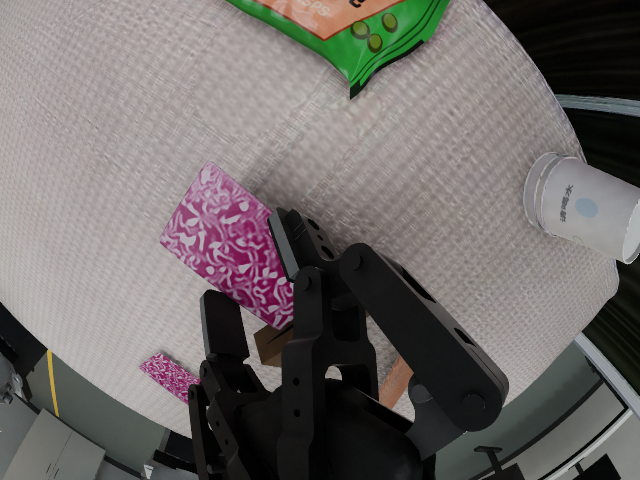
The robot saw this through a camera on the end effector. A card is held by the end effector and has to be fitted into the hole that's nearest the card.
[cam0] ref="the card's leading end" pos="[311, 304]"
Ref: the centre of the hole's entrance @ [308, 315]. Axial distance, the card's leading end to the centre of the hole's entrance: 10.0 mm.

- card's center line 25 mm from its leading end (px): [275, 278]
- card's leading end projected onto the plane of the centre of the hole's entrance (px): [320, 308]

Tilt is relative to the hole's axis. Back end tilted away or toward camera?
away

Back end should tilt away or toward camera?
toward

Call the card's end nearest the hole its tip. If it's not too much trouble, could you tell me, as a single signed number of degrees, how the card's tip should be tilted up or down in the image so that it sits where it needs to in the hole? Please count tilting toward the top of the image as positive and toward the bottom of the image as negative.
+10°

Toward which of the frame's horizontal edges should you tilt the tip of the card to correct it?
Toward the top edge

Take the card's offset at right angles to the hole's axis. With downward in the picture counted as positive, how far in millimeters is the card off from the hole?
-6 mm

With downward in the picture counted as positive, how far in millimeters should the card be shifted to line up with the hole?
+6 mm

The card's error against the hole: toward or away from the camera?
Toward

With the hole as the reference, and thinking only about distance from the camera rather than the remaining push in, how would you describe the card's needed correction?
Further from the camera
